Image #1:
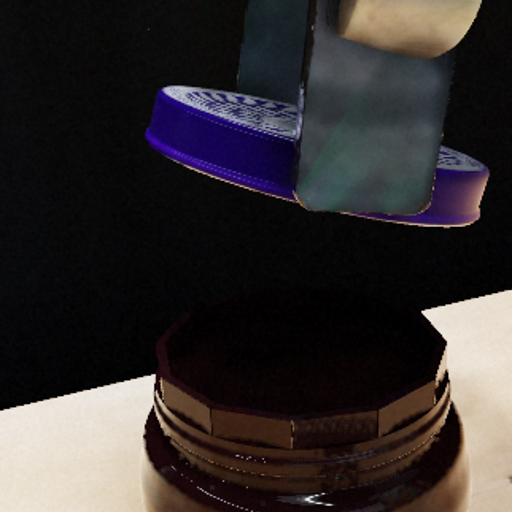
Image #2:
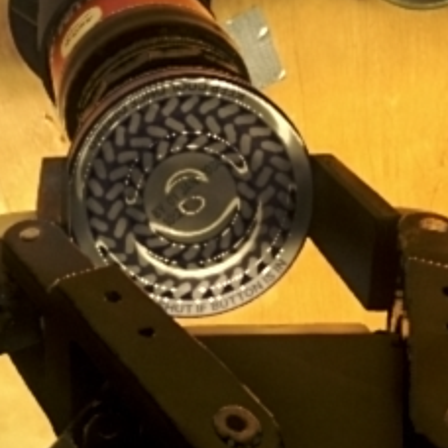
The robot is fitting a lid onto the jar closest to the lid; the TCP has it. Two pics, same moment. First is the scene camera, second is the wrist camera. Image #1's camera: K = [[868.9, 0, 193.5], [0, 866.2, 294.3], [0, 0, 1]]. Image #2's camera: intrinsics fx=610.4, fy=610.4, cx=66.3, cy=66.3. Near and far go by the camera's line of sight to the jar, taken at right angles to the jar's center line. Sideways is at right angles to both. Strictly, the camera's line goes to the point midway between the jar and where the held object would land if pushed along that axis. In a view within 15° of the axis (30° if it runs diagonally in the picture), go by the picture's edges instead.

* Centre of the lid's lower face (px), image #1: (309, 173)
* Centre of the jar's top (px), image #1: (297, 342)
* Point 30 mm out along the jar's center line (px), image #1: (292, 203)
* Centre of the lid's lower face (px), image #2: (183, 188)
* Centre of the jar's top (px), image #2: (173, 138)
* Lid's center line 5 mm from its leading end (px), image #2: (187, 193)
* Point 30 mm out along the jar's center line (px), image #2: (199, 192)
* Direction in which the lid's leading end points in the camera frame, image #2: [-0.01, -0.10, 0.99]
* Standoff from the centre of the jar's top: 33.9 mm
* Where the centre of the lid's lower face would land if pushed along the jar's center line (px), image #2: (156, 127)
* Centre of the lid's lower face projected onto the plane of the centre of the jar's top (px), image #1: (313, 327)
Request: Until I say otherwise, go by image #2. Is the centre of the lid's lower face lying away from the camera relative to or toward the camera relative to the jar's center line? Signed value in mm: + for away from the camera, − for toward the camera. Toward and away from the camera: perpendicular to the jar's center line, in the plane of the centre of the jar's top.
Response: -6.5
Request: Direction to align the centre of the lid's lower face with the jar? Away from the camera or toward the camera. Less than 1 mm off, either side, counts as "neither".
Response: Away
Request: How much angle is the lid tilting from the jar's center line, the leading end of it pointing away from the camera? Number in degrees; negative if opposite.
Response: 17
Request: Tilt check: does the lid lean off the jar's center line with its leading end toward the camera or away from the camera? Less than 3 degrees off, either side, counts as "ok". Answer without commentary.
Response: Away
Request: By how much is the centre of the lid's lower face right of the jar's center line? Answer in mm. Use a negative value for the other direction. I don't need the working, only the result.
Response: -3.3
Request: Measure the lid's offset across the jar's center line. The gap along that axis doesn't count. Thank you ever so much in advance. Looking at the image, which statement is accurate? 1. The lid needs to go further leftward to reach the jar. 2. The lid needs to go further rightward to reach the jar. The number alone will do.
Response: 2
